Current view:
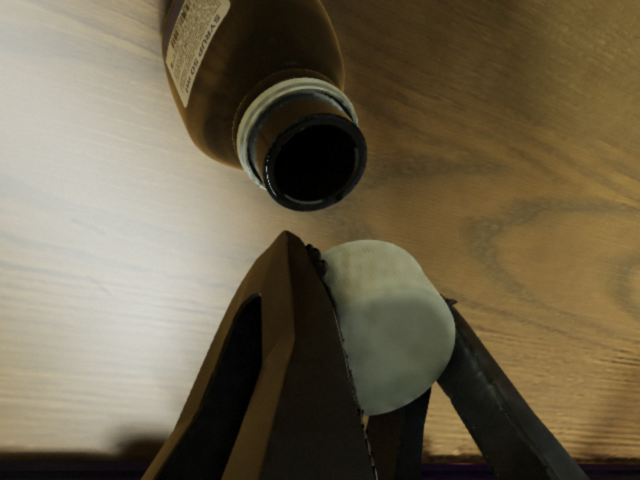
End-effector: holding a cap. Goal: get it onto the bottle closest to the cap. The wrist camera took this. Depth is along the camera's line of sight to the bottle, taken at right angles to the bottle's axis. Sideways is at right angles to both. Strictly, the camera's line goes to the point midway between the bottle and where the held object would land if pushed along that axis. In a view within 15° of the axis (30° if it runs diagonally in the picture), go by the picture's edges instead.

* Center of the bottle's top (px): [316, 165]
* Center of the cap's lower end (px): [354, 306]
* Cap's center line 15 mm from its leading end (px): [381, 353]
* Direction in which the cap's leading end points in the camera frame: [-0.27, -0.47, 0.84]
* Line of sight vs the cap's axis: 39°
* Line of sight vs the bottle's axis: 35°
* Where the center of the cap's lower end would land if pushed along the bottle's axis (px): [306, 220]
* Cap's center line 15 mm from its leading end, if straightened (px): [385, 360]
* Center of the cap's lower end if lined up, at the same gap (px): [369, 246]
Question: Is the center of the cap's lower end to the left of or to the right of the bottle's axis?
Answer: Left
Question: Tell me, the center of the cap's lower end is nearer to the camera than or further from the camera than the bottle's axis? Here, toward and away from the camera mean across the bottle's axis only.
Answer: Further
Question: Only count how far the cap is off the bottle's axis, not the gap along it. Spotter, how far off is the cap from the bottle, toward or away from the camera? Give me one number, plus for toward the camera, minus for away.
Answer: -11.6 mm
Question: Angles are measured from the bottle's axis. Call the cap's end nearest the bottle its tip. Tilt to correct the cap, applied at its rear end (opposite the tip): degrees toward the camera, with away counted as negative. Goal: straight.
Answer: -8°
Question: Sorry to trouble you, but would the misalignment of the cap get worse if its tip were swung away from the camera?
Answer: Yes
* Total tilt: 8°
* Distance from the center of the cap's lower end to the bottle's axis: 14.3 mm
